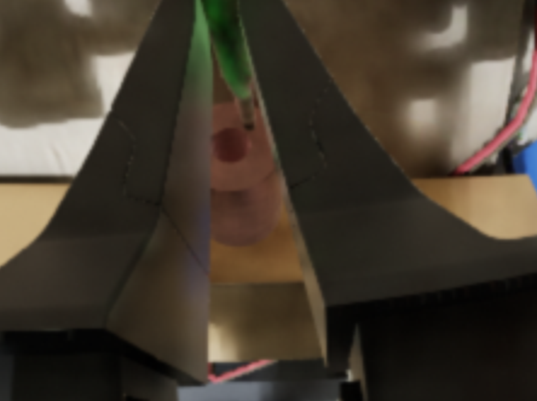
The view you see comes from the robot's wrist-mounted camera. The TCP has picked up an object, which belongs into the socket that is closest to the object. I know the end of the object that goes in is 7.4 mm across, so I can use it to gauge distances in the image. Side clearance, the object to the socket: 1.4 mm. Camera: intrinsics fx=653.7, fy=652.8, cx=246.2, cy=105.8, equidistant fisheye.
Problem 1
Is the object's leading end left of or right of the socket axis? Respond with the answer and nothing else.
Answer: right
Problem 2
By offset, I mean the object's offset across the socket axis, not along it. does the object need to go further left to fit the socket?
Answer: yes
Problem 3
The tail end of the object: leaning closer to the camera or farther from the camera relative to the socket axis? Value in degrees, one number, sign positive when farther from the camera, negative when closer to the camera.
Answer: 0.9
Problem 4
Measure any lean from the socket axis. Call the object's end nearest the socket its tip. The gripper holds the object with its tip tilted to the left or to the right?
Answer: The tip is tilted to the right.
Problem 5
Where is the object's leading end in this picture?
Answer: [249, 125]
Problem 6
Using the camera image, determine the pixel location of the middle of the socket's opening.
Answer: [230, 145]
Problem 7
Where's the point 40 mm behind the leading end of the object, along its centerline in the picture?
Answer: [224, 16]
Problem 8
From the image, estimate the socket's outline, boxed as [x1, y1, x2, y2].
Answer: [210, 127, 250, 162]
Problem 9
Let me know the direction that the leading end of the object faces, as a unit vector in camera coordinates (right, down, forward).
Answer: [0.12, 0.55, 0.83]
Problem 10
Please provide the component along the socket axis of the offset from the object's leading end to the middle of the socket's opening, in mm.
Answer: 9 mm
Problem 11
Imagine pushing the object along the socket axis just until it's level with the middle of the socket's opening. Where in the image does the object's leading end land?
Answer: [251, 143]
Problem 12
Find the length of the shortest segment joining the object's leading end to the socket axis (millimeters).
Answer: 5 mm
